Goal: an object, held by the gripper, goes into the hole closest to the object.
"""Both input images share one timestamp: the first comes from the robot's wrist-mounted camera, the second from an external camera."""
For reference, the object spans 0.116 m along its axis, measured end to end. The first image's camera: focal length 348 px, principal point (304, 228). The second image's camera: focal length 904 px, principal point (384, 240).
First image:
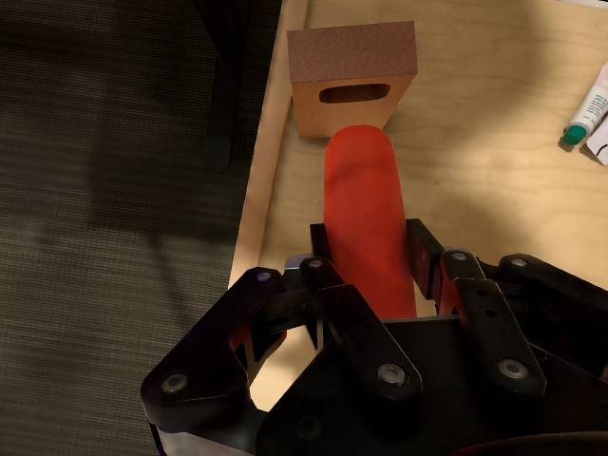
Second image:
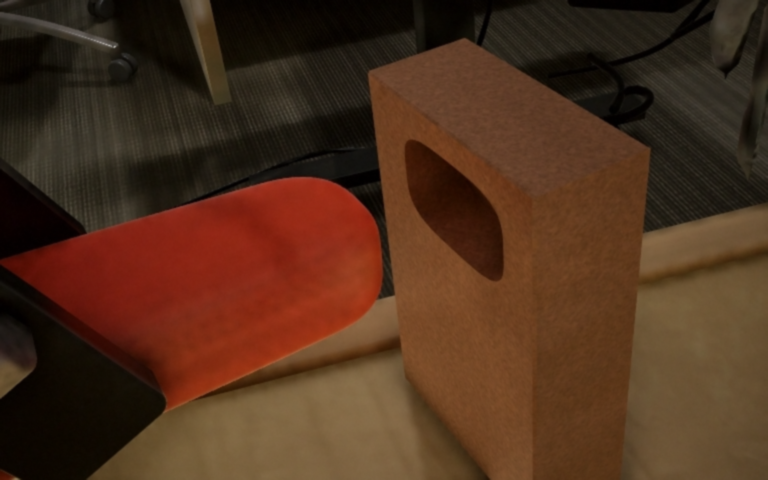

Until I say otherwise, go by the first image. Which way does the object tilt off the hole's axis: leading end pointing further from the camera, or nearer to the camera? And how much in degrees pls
3 degrees further

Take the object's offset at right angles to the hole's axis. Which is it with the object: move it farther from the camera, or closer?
Move it farther from the camera, 3 mm.

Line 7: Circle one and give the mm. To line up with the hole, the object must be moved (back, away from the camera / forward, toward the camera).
Back, away from the camera, 3 mm

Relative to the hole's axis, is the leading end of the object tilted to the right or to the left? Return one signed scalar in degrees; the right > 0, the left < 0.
0

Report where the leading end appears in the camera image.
(356, 128)

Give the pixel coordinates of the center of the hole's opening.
(354, 94)

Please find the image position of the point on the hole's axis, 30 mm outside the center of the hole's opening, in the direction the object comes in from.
(358, 152)

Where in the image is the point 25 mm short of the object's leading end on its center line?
(360, 177)

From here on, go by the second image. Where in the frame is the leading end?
(367, 230)

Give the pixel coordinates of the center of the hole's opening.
(451, 208)

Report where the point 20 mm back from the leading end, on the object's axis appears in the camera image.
(269, 265)

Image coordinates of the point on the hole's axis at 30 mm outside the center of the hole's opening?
(314, 265)

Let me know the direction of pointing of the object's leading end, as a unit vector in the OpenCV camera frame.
[0.88, -0.32, 0.36]

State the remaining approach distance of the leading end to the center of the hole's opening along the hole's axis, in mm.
18 mm

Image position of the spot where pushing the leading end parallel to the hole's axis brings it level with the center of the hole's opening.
(449, 196)

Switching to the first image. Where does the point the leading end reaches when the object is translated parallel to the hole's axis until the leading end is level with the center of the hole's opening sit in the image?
(354, 91)
